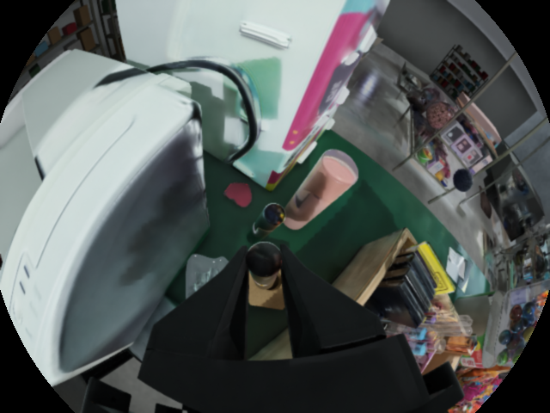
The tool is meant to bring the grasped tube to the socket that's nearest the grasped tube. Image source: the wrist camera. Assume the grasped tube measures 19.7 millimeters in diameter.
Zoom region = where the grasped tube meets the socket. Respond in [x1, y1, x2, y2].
[220, 230, 320, 330]
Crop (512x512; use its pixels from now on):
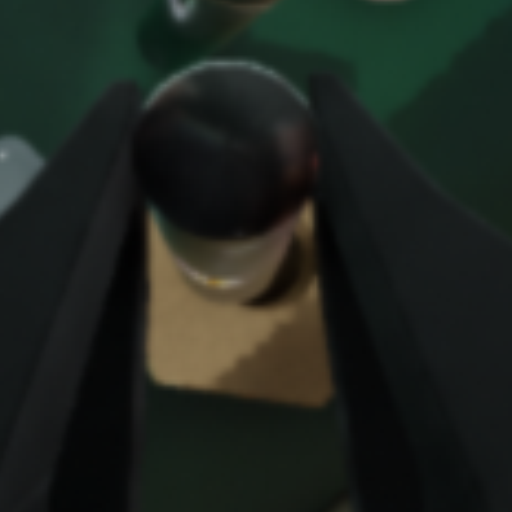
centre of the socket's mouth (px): [265, 256]
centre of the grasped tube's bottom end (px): [227, 255]
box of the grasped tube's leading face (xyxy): [176, 207, 277, 304]
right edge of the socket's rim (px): [319, 256]
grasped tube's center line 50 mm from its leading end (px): [227, 217]
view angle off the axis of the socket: 11°
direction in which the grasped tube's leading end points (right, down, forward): [-0.05, 0.47, 0.88]
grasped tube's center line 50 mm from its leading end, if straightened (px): [279, 252]
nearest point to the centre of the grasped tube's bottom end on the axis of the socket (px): [286, 255]

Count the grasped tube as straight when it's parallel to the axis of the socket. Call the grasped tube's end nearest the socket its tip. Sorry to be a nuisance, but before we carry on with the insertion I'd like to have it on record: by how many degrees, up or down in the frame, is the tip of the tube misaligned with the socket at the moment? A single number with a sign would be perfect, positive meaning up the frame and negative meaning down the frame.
-6°

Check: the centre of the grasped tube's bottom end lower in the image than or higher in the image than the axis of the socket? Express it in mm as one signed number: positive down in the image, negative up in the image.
0

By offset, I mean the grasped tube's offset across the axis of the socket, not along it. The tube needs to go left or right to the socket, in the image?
Right
